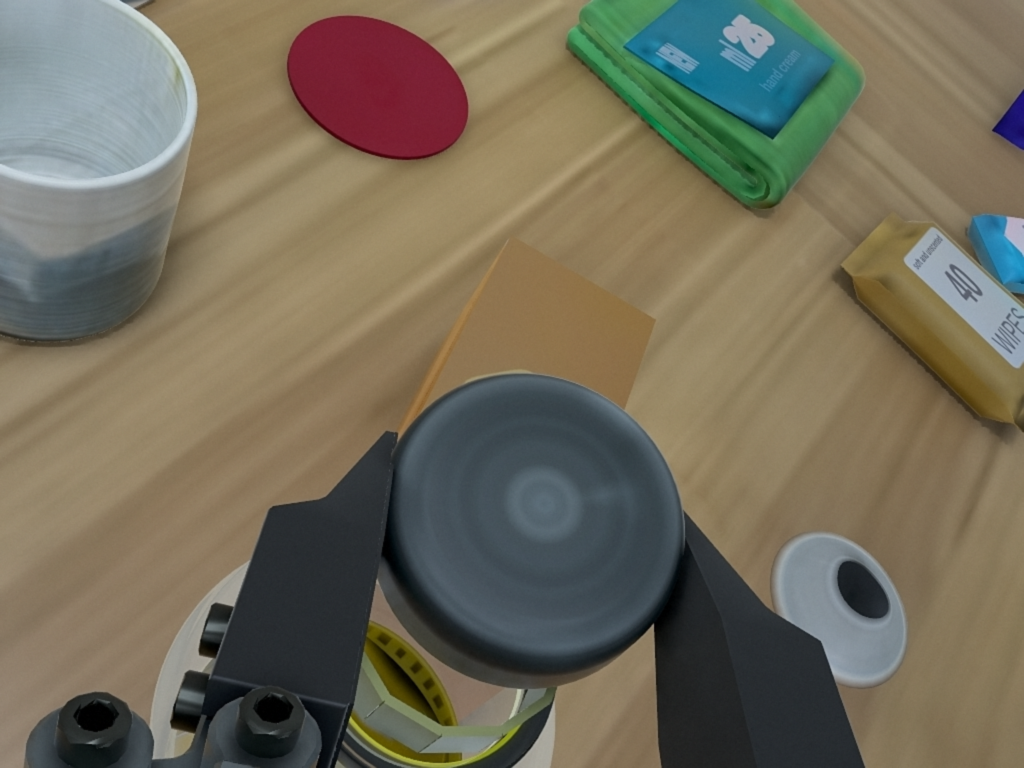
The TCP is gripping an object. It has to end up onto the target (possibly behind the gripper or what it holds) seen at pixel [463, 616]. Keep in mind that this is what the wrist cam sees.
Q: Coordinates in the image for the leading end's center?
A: (519, 537)
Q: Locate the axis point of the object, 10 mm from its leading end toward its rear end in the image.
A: (537, 512)
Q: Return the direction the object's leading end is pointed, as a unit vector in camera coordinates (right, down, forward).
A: [-0.23, 0.44, 0.87]
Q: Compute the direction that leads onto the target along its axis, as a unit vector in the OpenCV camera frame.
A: [-0.39, 0.50, 0.78]
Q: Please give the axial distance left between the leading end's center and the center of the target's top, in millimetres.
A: 17.2
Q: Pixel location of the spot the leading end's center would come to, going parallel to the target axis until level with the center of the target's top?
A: (474, 582)
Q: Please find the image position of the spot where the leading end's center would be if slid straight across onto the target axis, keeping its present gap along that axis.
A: (508, 573)
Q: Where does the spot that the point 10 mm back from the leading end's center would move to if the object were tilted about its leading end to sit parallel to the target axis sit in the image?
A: (549, 507)
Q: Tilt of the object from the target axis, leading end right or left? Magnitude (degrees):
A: 9 degrees right
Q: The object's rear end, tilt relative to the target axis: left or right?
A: left
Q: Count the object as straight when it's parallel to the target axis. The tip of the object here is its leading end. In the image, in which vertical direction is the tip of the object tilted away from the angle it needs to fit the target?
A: Up
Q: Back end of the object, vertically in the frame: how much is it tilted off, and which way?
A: 5°, down
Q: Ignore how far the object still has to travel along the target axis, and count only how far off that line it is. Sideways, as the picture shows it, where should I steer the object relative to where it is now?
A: Further left
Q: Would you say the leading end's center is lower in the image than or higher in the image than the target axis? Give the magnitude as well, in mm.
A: 5.5 mm higher
